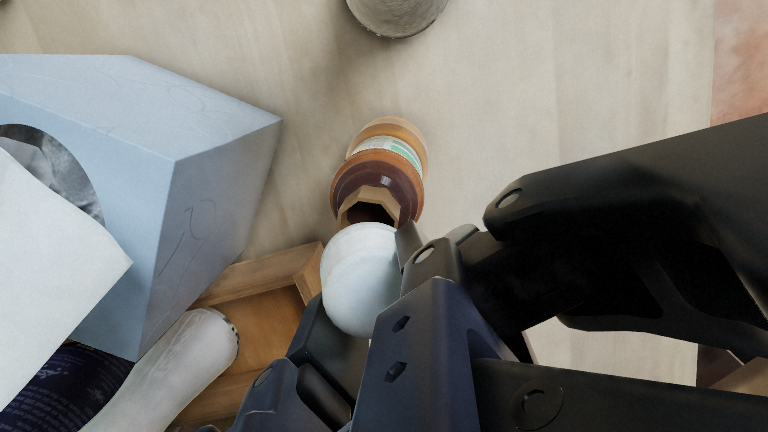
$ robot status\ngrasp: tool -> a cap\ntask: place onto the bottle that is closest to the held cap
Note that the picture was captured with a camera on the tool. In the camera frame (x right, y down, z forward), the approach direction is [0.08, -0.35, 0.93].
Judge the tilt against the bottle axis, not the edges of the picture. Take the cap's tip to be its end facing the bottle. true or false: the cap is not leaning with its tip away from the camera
false

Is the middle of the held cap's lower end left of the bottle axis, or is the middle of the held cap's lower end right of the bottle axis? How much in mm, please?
4 mm right

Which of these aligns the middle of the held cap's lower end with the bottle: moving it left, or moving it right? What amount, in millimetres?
4 mm left

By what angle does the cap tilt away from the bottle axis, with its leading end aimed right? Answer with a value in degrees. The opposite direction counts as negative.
-11

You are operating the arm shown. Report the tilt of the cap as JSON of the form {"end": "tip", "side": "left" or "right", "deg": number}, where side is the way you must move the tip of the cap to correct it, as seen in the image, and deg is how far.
{"end": "tip", "side": "right", "deg": 11}

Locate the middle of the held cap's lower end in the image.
[368, 266]

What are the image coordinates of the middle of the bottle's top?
[366, 227]

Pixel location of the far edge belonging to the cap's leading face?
[356, 307]

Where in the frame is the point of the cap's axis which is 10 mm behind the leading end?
[371, 281]

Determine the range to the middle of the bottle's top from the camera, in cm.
15.6 cm

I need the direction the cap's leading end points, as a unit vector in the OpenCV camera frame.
[-0.11, -0.32, 0.94]

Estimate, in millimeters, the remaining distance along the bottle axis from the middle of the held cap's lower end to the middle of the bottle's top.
29 mm

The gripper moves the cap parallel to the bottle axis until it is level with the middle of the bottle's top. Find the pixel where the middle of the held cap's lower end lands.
[377, 231]

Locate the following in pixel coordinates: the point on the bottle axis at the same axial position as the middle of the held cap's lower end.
[355, 261]
